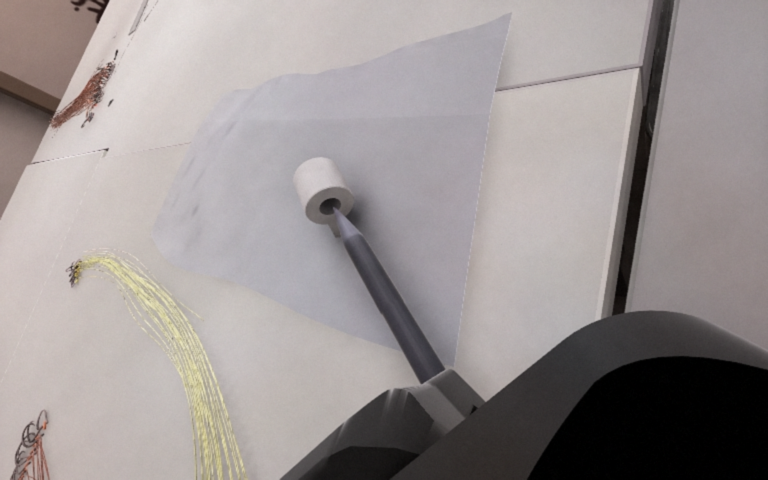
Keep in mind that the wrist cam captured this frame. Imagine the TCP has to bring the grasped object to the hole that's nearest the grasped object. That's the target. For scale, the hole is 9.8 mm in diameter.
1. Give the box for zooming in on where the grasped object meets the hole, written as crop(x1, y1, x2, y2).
crop(290, 160, 390, 260)
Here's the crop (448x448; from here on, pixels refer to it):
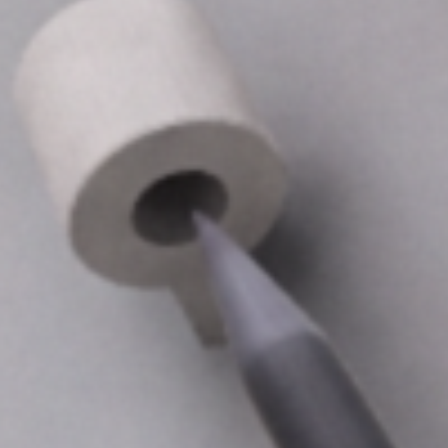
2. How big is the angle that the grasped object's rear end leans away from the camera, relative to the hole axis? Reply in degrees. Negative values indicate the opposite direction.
-8
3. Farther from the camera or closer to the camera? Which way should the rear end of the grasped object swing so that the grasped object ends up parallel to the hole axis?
farther
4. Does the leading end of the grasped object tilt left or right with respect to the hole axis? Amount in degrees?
left, 3°
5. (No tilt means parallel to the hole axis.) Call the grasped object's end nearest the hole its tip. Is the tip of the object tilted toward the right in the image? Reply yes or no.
no
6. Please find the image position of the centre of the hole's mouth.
[180, 208]
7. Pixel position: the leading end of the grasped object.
[197, 214]
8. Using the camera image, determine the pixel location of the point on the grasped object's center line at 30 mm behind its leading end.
[309, 404]
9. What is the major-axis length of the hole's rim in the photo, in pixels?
102 px
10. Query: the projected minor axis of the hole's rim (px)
70 px
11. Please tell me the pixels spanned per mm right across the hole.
10.2
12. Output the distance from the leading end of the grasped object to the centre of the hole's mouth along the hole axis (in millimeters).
0.9 mm
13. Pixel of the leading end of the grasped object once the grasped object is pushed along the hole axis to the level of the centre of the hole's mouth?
[194, 208]
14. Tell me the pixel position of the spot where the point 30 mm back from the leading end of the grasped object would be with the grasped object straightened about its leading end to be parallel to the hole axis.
[302, 442]
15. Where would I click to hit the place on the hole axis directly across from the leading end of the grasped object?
[182, 214]
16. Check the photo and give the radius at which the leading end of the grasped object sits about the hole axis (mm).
1.5 mm
